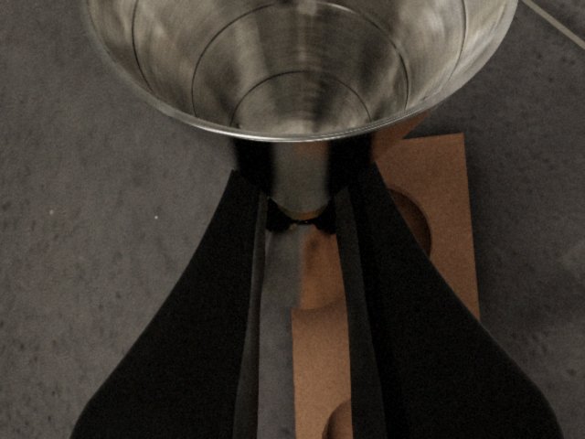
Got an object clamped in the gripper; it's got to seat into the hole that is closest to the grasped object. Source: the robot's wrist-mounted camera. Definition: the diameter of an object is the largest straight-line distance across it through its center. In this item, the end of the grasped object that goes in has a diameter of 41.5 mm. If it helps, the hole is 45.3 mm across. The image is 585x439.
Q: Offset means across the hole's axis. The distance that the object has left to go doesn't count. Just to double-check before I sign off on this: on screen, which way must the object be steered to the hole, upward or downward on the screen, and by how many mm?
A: Upward, 4.5 mm
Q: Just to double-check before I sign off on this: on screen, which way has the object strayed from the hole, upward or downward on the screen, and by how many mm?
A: Downward, 4.5 mm
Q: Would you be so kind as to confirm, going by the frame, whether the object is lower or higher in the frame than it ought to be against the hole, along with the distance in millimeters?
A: Lower, 4.5 mm
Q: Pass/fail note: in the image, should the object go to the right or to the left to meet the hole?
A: To the right
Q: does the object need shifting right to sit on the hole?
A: yes
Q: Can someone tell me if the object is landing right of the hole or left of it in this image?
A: It's landing left of it.
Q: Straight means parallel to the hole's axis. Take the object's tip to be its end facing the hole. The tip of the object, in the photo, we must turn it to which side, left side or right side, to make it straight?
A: right
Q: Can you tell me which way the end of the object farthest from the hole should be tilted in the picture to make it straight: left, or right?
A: Left
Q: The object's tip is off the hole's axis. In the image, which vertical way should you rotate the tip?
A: Up
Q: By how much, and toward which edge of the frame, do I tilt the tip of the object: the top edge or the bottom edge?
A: 14° toward the top edge
